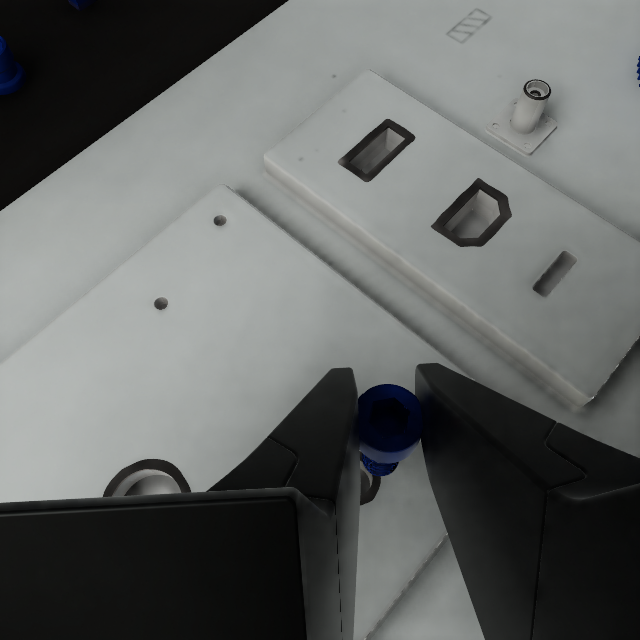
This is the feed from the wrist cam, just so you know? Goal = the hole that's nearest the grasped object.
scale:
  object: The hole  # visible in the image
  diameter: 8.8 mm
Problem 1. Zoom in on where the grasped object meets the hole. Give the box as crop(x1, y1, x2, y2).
crop(280, 400, 430, 550)
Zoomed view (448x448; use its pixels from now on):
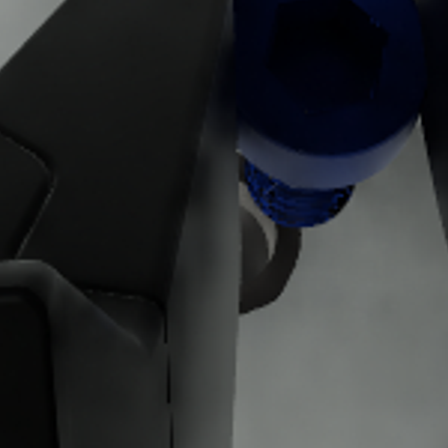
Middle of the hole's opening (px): (221, 231)
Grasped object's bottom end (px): (299, 171)
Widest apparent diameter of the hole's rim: 113 px
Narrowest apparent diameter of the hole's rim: 109 px
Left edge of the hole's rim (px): (165, 231)
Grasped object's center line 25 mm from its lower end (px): (321, 67)
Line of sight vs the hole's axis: 11°
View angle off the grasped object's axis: 15°
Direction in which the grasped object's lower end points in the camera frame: [0.04, 0.46, 0.89]
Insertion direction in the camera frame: [0.01, 0.42, 0.91]
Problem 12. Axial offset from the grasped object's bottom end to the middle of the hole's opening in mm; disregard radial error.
Hard to tell when looking along the axis: roughly 6 to 22 mm. A side view would settle it.
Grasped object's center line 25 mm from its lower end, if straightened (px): (334, 84)
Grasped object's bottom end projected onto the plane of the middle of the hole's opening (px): (284, 207)
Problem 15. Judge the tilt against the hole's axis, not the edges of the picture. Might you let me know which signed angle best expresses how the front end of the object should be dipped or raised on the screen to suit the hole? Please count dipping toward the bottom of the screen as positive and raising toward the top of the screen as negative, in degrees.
-2°
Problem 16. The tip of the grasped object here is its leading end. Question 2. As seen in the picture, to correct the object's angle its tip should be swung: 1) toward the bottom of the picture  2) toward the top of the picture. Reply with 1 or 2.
2
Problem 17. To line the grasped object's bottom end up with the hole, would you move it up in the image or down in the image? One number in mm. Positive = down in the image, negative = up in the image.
1.9
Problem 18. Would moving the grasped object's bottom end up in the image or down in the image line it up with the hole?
Down
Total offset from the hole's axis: 5.4 mm
